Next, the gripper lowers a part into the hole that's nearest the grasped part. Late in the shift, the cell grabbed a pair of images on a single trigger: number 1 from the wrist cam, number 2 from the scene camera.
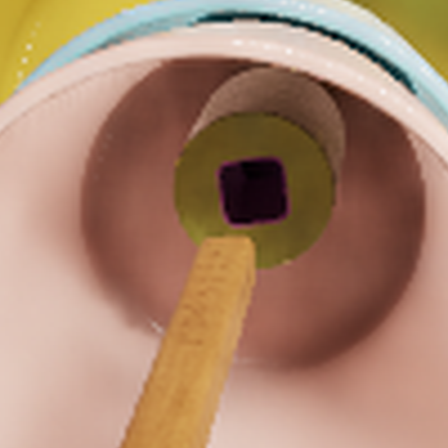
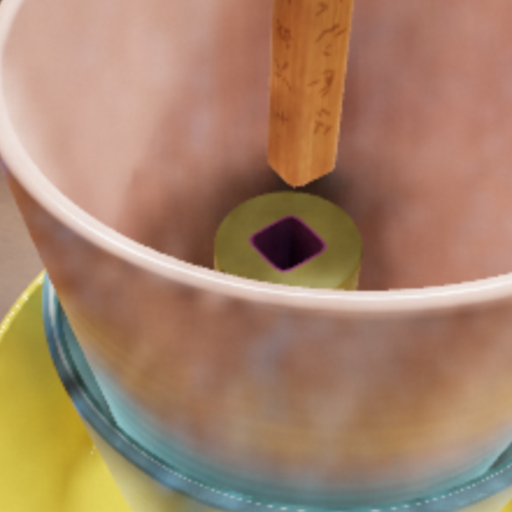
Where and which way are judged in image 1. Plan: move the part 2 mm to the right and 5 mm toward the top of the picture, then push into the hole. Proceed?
No. Twist the part 5 deg anticlockwise, as seen from its back end. Then make that move, and push it straight in.

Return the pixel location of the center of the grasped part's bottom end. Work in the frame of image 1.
(227, 261)

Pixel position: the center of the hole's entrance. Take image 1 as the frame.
(253, 191)

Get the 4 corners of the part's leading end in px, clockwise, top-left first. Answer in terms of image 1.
(199, 236), (253, 234), (256, 287), (202, 289)

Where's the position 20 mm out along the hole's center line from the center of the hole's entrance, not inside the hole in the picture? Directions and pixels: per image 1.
(241, 227)

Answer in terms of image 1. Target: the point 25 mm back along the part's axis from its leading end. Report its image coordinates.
(209, 316)

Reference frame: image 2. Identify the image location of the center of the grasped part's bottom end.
(300, 166)

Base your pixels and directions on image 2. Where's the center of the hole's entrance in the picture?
(287, 243)

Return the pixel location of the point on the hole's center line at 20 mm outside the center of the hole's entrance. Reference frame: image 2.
(293, 143)

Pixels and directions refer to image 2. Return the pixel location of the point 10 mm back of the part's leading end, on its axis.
(304, 105)

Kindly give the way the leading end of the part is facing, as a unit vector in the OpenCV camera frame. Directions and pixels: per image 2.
[0.12, 0.60, 0.79]

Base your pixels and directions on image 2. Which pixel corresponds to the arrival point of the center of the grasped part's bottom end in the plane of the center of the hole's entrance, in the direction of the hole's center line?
(292, 267)

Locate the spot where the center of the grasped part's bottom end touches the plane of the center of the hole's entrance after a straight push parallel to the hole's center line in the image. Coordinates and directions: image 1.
(241, 223)
